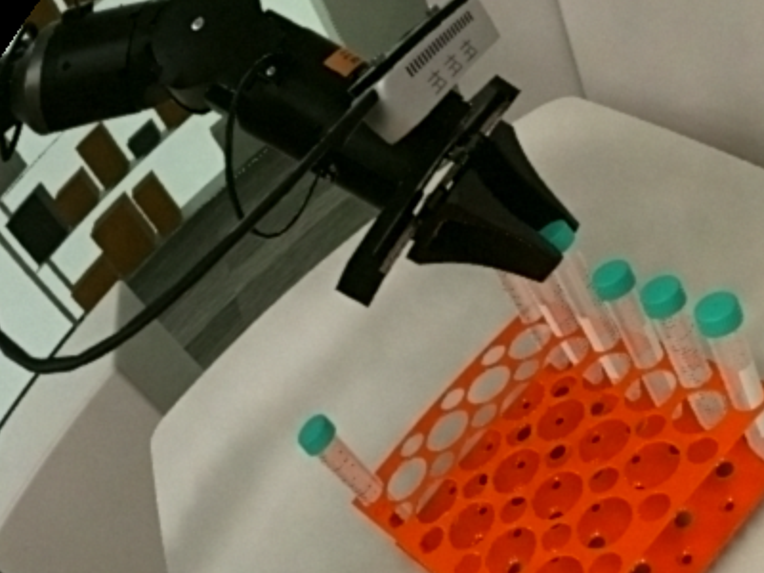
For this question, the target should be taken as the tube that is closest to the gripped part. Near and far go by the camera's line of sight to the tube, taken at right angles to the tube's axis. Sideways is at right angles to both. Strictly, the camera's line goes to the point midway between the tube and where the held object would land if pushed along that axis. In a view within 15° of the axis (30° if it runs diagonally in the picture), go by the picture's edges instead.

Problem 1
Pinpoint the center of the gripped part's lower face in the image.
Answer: (558,247)
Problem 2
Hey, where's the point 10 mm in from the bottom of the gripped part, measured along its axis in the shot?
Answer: (548,233)
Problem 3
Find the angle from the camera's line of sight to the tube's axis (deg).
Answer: 59.5 deg
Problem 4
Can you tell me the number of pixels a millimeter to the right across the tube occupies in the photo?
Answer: 2.0
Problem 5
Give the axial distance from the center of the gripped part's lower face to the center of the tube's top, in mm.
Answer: 7.6 mm
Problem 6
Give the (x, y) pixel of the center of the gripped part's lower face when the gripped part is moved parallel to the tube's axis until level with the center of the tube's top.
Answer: (563,257)
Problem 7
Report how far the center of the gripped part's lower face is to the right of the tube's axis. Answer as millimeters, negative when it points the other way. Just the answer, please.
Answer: -1.0
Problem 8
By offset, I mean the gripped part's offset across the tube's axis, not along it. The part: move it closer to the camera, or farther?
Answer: Closer
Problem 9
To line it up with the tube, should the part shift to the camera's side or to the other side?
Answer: the camera's side
